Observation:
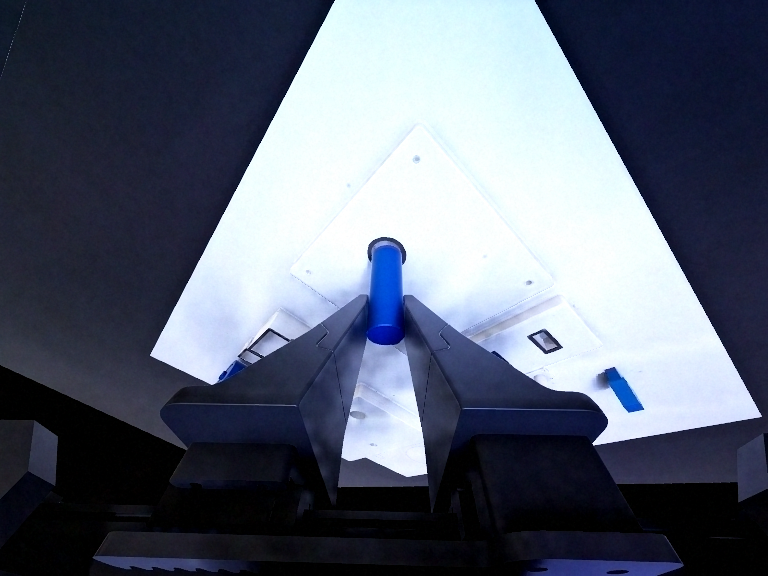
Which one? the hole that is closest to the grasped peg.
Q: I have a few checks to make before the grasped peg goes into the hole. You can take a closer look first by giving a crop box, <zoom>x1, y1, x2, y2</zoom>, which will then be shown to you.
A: <zoom>270, 220, 450, 400</zoom>
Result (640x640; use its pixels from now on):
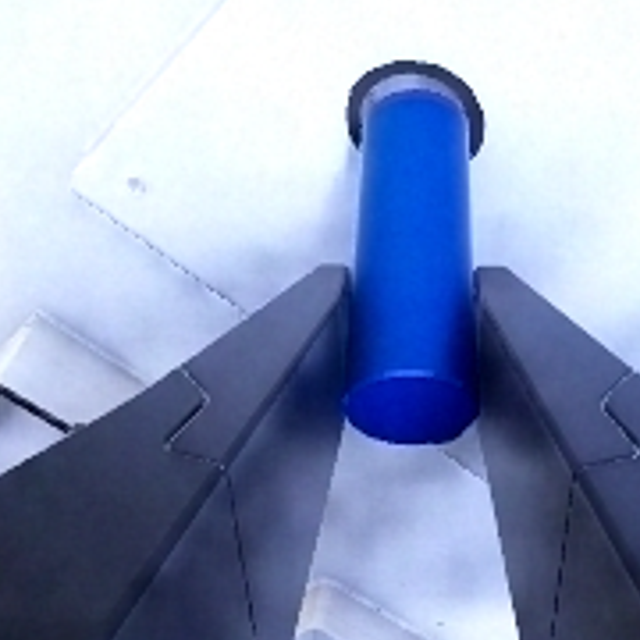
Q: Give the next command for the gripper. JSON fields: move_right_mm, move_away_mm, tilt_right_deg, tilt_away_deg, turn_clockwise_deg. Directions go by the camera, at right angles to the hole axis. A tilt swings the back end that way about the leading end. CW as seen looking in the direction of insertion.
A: {"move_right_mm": -0.5, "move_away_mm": 2.2, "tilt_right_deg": -9, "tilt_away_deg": -7, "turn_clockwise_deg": 0}
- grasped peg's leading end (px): [415, 128]
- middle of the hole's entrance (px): [413, 122]
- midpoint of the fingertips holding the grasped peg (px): [424, 286]
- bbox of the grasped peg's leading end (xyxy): [362, 86, 468, 167]
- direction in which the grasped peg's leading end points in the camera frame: [0.01, -0.75, 0.67]
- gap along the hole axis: 5 mm
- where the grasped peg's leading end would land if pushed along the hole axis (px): [419, 111]
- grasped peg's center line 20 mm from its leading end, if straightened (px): [396, 209]
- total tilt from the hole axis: 11°
